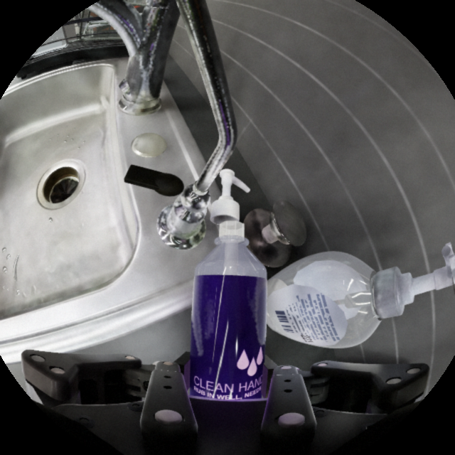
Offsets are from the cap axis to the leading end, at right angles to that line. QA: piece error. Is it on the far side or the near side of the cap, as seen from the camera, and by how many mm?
Near side, 17.3 mm

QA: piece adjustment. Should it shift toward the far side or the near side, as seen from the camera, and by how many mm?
Far side, 17.3 mm

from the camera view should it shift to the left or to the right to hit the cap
to the left

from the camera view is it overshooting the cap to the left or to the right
to the right
